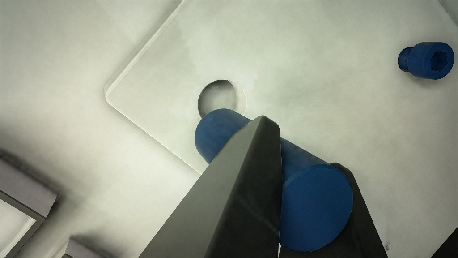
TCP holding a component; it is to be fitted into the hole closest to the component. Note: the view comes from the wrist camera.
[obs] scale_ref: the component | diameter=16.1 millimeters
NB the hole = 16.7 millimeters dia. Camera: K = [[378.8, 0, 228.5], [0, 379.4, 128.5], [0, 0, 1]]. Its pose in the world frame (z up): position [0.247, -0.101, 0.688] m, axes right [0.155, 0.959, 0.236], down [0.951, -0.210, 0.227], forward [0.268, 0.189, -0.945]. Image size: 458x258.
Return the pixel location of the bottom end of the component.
[221, 135]

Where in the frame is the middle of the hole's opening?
[222, 104]

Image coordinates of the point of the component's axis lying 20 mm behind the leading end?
[248, 157]

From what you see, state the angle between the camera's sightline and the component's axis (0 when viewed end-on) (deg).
24°

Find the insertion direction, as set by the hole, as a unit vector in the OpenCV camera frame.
[-0.24, -0.23, 0.94]

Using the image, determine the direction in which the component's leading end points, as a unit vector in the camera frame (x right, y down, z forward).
[-0.34, -0.24, 0.91]

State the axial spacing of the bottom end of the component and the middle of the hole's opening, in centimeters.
2.17 cm

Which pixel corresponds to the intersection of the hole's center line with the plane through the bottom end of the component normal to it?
[239, 117]

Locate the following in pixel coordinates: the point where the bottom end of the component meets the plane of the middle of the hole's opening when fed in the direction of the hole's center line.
[207, 120]

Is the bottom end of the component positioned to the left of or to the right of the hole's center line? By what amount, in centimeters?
Left, 0.53 cm

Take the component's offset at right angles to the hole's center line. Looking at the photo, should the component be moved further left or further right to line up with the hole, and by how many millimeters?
Further right, 5.3 mm

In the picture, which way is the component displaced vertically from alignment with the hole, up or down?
Down

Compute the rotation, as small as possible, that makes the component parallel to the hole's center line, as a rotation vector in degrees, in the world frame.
[6, -2, 0]

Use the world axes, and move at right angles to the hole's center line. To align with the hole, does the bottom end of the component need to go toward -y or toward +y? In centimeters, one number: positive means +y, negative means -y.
0.60

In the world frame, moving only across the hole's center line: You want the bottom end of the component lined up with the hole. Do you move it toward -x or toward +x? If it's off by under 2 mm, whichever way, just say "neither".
-x

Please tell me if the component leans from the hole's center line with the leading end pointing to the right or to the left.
Left

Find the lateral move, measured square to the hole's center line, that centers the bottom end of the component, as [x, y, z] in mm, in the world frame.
[-4.3, 6.0, 0.0]

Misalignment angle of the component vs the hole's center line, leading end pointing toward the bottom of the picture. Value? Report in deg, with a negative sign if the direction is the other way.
-1
